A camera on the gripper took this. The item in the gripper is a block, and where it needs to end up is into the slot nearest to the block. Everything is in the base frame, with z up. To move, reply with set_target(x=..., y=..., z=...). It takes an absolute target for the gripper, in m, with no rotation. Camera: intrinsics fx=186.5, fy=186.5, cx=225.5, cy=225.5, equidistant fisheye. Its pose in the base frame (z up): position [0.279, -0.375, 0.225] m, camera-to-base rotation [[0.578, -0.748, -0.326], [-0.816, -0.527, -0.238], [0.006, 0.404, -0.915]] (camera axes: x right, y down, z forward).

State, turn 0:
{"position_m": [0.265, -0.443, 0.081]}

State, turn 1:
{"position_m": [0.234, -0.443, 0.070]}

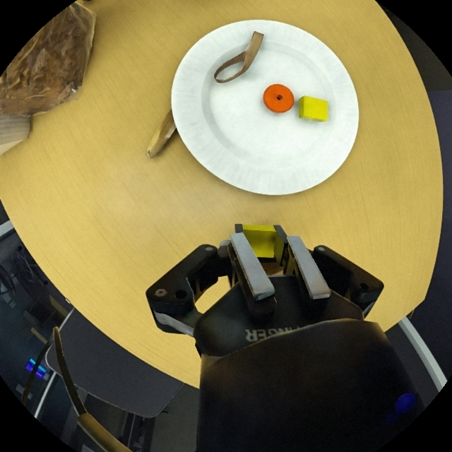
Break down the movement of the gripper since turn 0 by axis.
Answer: [-0.031, 0.000, -0.011]

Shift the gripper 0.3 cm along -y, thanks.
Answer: set_target(x=0.234, y=-0.446, z=0.070)
